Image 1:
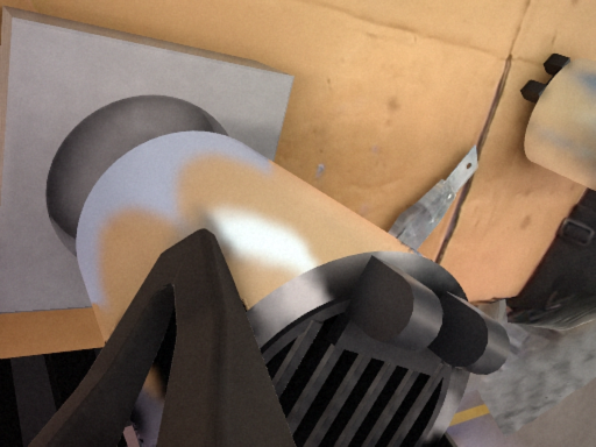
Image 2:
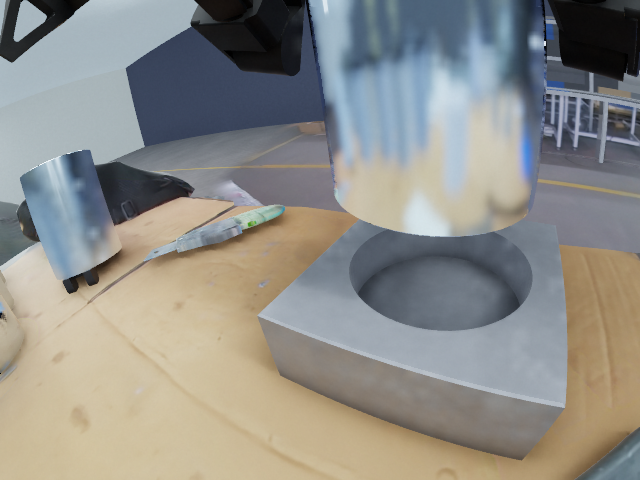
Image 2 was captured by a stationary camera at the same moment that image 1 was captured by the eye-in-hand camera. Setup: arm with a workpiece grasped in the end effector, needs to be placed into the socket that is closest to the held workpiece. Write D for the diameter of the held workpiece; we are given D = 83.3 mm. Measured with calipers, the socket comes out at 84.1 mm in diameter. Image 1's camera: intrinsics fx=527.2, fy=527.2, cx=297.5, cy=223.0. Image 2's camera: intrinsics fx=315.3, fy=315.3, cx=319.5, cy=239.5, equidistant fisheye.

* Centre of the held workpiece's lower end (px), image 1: [190, 235]
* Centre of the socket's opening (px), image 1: [152, 191]
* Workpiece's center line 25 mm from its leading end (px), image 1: [212, 263]
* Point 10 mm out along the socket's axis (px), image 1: [159, 200]
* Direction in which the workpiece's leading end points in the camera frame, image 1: [-0.48, -0.37, 0.80]
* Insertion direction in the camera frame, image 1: [-0.50, -0.41, 0.76]
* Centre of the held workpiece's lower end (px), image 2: [434, 182]
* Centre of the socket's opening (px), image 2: [441, 262]
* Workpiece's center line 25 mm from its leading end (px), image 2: [434, 122]
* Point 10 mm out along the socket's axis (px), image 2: [442, 243]
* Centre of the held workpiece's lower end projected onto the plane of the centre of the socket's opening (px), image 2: [433, 256]
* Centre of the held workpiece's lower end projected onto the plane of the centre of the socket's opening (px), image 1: [162, 200]
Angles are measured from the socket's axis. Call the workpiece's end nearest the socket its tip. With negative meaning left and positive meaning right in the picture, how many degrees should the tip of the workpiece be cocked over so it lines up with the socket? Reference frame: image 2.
1.9°
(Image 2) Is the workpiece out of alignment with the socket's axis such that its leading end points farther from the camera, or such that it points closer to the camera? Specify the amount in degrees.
3.5 deg farther
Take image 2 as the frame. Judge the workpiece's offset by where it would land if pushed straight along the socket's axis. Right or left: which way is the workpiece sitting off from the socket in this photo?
left
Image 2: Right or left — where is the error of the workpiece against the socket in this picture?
Left
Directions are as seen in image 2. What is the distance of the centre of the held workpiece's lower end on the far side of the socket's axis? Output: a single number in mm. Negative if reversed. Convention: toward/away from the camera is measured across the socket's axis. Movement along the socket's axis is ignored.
5.2
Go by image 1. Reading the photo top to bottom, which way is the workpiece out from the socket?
Toward the bottom
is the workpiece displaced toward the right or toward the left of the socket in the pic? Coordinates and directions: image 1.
toward the right
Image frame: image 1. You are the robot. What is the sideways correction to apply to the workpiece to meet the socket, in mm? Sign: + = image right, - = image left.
-3.8 mm
